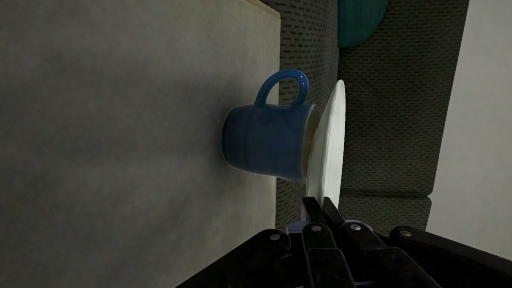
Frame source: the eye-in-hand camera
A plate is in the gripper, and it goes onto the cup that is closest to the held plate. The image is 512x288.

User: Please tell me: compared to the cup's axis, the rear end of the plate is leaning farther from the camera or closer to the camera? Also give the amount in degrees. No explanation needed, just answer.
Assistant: 0.9° farther

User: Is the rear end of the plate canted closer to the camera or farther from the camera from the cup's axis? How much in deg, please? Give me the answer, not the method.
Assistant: 0.9° farther

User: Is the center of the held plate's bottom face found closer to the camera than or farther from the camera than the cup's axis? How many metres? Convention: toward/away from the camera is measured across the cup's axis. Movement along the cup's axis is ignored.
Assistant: Unclear from this view: somewhere between 0.000 m and 0.017 m farther. I'd look again from closer, or from another side.

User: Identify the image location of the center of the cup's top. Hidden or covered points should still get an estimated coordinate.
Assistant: [312, 144]

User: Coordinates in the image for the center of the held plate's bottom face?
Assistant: [314, 171]

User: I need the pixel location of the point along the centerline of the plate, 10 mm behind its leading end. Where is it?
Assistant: [327, 173]

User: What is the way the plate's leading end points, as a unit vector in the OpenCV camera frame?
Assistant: [-0.93, -0.08, 0.35]

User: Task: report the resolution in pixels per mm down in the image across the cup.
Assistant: 1.3

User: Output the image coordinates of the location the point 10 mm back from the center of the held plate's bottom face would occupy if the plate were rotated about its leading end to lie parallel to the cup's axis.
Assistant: [327, 173]

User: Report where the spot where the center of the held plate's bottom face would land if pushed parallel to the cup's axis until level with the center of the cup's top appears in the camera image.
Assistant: [309, 171]
